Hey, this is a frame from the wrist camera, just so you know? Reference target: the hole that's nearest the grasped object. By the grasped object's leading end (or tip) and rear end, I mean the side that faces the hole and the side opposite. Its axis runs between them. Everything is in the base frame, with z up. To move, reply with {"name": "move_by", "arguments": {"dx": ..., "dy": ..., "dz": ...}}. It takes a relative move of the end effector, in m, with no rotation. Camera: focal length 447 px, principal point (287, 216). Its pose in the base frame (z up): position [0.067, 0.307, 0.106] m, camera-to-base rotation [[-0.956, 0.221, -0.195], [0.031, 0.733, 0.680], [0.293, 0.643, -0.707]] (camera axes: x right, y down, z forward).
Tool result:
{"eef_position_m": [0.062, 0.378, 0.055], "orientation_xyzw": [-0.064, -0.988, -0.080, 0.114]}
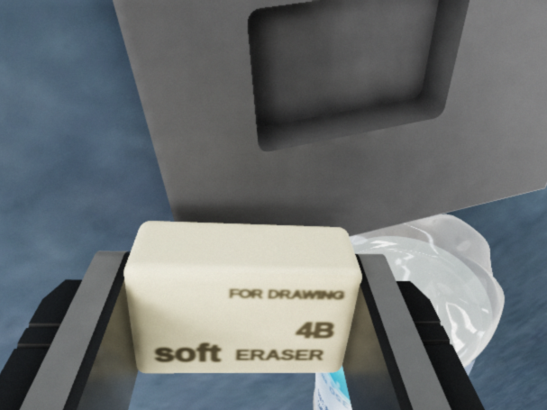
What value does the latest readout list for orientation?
[-0.064, -0.988, -0.080, 0.114]
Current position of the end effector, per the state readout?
[0.062, 0.378, 0.055]
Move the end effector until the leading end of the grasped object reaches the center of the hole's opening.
{"name": "move_by", "arguments": {"dx": -0.029, "dy": -0.034, "dz": -0.012}}
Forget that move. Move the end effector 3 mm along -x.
{"name": "move_by", "arguments": {"dx": -0.003, "dy": 0.000, "dz": 0.000}}
